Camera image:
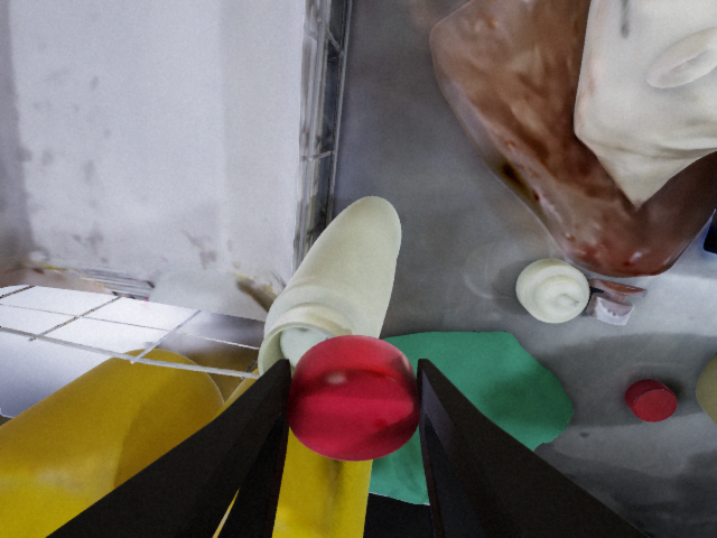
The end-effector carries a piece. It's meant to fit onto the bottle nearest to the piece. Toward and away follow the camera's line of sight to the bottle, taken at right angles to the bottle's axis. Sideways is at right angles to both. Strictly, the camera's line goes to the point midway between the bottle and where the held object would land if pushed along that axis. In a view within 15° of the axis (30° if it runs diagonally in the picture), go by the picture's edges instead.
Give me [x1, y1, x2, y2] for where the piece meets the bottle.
[190, 170, 540, 520]
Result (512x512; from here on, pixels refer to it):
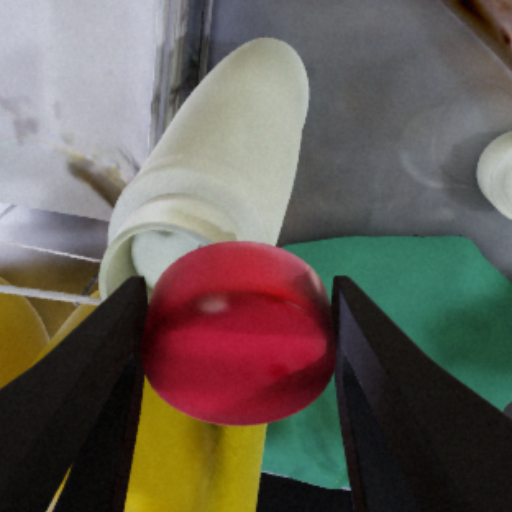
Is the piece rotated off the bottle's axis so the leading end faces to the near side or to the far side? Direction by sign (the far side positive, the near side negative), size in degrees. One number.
-9
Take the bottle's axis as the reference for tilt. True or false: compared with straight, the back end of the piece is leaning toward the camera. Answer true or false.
false
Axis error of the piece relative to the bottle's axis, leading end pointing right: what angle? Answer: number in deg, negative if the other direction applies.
-11
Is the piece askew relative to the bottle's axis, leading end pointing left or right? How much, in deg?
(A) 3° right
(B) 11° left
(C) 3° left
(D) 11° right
B
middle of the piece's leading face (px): (239, 312)
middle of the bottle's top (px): (165, 288)
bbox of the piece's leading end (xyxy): [150, 239, 329, 374]
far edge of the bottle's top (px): (145, 344)
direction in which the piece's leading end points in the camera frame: [0.00, -0.45, 0.89]
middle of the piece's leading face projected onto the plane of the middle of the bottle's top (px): (244, 294)
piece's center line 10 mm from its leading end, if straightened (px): (232, 341)
